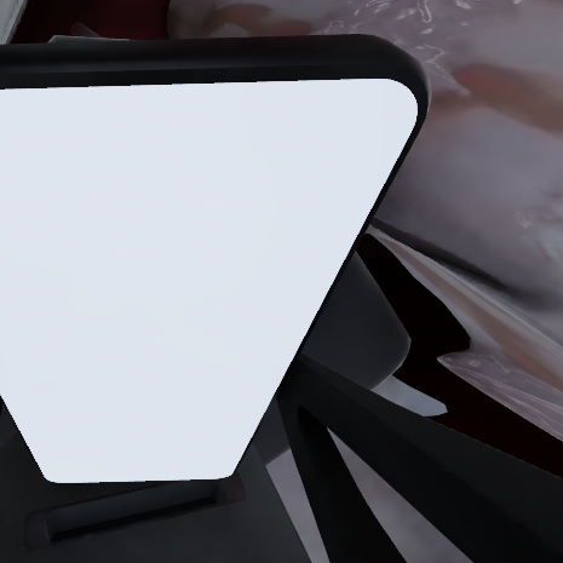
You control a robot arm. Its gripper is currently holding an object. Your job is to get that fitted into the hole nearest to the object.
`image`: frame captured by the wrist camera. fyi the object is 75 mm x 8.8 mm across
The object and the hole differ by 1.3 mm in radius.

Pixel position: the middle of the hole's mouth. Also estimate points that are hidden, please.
(138, 506)
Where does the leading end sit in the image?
(138, 470)
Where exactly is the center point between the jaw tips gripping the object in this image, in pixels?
(137, 371)
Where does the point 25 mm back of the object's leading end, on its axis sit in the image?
(138, 448)
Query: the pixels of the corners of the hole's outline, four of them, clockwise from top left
(44, 511), (219, 472), (229, 500), (45, 544)
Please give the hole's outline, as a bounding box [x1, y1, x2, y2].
[44, 472, 229, 544]
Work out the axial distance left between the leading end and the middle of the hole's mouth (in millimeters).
23.0
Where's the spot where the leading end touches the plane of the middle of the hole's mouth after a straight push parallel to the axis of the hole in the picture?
(138, 499)
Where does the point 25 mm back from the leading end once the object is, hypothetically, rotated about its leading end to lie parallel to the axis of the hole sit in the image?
(139, 433)
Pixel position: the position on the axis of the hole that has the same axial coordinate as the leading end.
(138, 477)
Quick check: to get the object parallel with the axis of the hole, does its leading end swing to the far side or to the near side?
near side
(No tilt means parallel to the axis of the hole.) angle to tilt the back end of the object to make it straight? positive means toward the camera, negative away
-12°
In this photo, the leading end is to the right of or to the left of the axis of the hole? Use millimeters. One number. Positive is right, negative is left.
-0.1
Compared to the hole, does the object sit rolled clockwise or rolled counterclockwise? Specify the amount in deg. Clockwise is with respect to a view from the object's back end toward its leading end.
10° clockwise
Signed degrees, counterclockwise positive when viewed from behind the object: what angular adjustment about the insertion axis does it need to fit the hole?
+10
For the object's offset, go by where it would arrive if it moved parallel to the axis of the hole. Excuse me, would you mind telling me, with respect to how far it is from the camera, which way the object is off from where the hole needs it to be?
Too far from the camera
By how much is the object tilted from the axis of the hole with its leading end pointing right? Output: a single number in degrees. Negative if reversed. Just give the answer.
0
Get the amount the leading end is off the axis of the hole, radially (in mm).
2.4
